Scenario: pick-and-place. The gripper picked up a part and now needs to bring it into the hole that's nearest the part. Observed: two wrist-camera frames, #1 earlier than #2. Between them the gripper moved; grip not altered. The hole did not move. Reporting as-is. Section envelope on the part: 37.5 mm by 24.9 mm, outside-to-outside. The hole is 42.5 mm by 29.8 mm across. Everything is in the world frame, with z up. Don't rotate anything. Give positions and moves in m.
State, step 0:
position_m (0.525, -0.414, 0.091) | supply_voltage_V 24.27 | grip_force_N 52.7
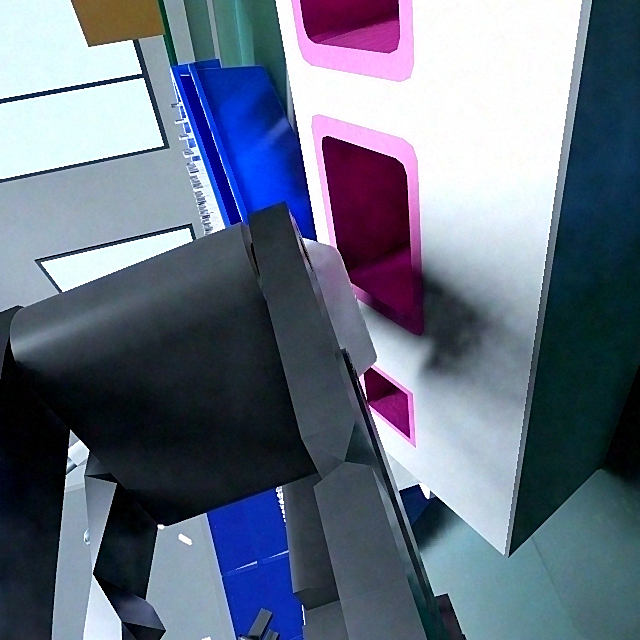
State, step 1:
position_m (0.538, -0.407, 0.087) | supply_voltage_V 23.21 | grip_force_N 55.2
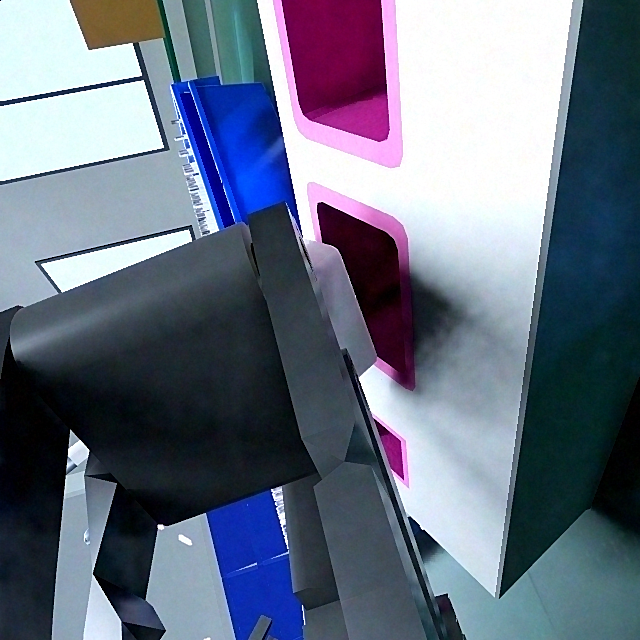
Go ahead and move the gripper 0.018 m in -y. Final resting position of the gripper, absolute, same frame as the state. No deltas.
(0.538, -0.425, 0.087)
